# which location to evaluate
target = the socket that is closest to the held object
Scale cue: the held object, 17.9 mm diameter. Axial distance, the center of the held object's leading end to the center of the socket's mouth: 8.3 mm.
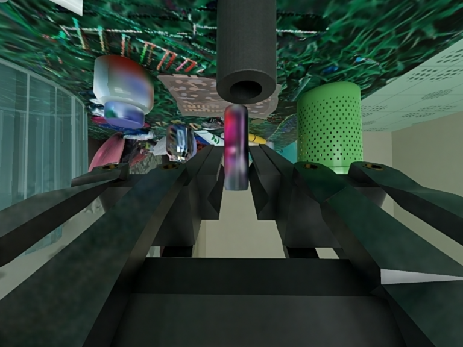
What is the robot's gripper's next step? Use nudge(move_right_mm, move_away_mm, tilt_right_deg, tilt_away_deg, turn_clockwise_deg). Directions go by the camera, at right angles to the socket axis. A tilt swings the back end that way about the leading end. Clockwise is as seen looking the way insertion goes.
nudge(6.6, -9.5, 0, 0, 0)

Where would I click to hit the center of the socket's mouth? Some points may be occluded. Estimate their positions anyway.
(245, 90)

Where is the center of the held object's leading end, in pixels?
(236, 109)

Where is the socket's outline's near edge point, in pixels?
(246, 80)

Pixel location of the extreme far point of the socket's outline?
(245, 99)

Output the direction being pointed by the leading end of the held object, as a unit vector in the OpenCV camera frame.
[0.00, -1.00, 0.04]

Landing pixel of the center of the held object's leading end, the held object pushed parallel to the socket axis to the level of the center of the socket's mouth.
(236, 98)

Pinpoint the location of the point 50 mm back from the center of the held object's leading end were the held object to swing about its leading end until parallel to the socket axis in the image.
(236, 177)
